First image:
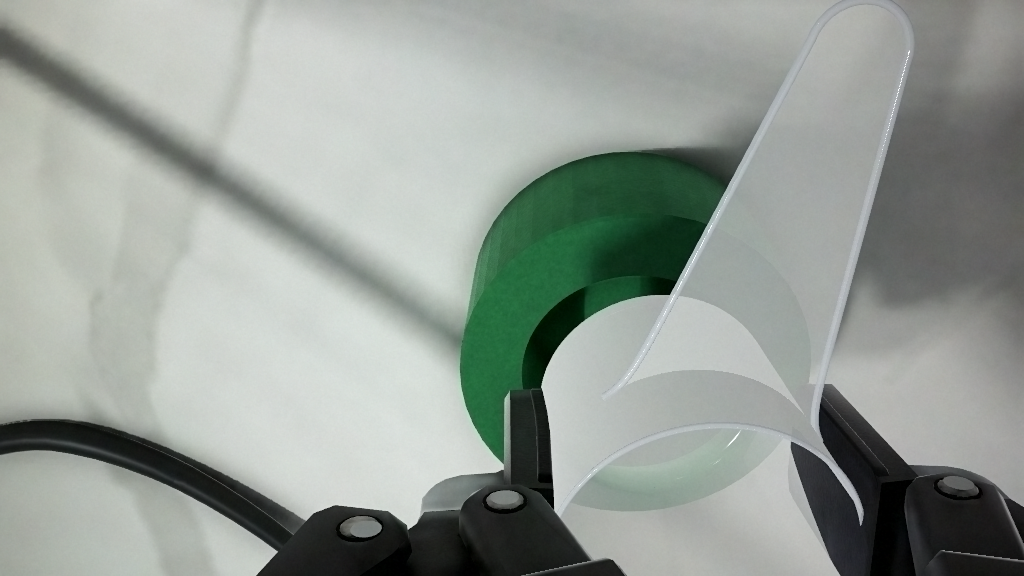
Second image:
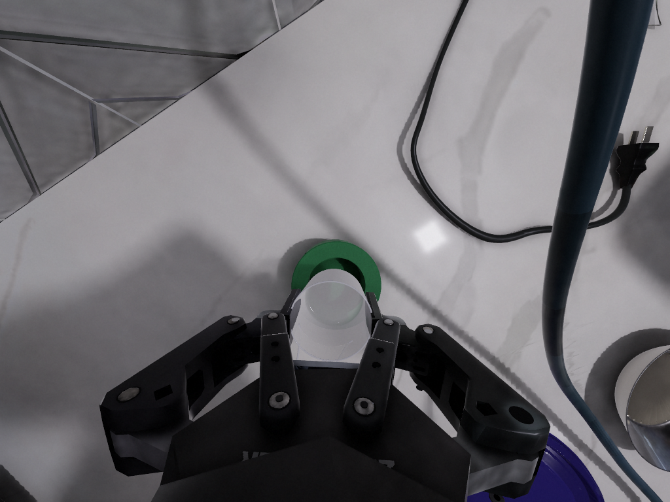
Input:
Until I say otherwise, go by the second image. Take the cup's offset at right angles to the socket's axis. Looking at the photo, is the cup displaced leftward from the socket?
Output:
Yes
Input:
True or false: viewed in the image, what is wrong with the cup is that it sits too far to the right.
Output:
False
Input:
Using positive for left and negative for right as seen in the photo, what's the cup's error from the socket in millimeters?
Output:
+3 mm
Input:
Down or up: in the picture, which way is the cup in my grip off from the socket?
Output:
down
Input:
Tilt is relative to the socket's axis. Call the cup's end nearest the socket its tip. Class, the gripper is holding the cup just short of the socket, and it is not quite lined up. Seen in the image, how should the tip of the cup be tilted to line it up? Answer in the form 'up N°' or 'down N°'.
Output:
down 2°
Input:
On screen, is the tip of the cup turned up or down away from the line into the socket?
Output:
up
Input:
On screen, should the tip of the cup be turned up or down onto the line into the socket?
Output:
down
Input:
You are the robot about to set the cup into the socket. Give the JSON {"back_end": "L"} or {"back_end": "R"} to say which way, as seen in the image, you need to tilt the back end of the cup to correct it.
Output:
{"back_end": "R"}
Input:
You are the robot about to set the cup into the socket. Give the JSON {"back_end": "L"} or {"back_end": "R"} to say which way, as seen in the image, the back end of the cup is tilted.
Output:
{"back_end": "L"}
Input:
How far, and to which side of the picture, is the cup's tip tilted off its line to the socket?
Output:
4° to the right
